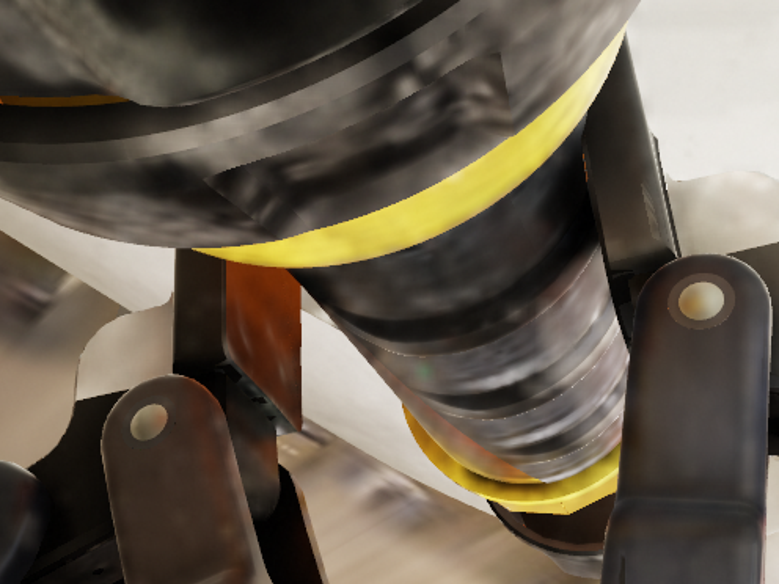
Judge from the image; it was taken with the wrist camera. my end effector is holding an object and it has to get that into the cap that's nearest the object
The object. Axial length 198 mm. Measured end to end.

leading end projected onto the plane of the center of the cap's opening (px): [563, 443]
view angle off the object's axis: 18°
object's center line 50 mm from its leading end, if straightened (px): [488, 277]
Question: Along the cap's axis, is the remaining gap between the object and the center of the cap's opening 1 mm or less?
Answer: no
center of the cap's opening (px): [588, 442]
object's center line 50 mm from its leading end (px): [505, 325]
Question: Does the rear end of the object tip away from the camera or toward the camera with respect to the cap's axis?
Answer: toward
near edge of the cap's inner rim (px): [629, 535]
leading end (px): [547, 407]
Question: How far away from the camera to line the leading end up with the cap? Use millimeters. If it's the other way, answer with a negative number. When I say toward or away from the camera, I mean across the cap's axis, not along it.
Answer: -2
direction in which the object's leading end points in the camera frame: [0.23, 0.30, 0.93]
